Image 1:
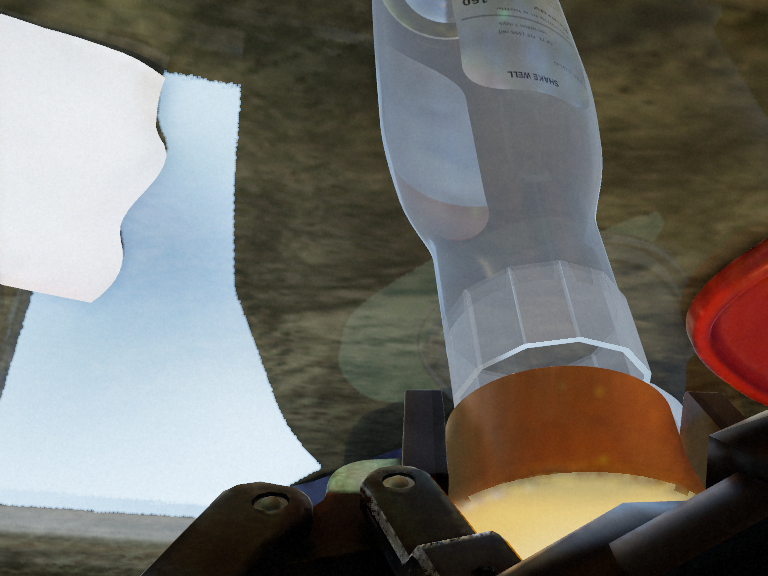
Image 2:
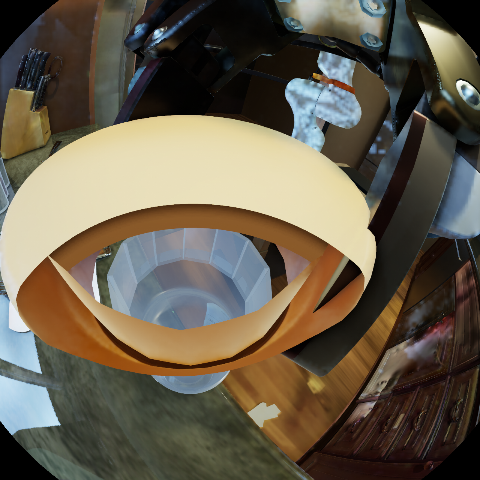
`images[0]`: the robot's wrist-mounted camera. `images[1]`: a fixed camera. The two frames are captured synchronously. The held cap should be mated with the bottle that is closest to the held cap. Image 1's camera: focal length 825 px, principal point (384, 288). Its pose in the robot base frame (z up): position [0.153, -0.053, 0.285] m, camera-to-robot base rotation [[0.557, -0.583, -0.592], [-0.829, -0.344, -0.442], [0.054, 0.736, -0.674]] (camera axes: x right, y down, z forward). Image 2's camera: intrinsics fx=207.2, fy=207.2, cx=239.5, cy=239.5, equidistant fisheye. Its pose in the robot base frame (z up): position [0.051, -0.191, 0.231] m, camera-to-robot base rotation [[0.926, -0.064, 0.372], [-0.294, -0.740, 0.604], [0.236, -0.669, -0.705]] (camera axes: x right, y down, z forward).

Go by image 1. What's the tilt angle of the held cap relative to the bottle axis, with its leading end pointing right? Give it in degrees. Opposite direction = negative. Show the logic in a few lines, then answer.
Leading end at (557, 429)
20 mm back along its center line: (569, 522)
If it were straight, that would be at (578, 521)
The difference has a component of 9.2 px left
At about 5.44 px/mm, that's 9.2 / 5.44 = 1.7 mm
Its back end leans asin(1.7 / 20) = 5° that way, so its leading end points right
Final answer: 5
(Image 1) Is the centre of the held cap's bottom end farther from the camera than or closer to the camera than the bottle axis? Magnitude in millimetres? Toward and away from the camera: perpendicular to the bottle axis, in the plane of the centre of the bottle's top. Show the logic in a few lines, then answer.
Image 1: leading end at (557, 429), bottle at (551, 399)
Image 2: leading end at (188, 261), bottle at (192, 272)
Let g be the gap along the axis, d the offset away from image 1's camera, and s the offset to the right in image 1
s ≈ -0.4 mm
In image 1 it looks 6.2 mm out along the axis: 0.84 g + 0.55 d = 6.2
In image 2 it looks 2.4 mm out along the axis: 0.55 g - 0.75 d - 0.36 s = 2.4
Solving: g = 6.3 mm, d = 1.6 mm
Final answer: 1.6 mm farther
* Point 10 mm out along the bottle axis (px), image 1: (561, 440)
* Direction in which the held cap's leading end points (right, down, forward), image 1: [0.03, -0.76, 0.66]
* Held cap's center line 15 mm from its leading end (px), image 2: (187, 201)
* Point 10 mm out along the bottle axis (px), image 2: (195, 245)
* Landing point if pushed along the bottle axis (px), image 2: (187, 277)
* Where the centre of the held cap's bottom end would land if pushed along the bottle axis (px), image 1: (551, 403)
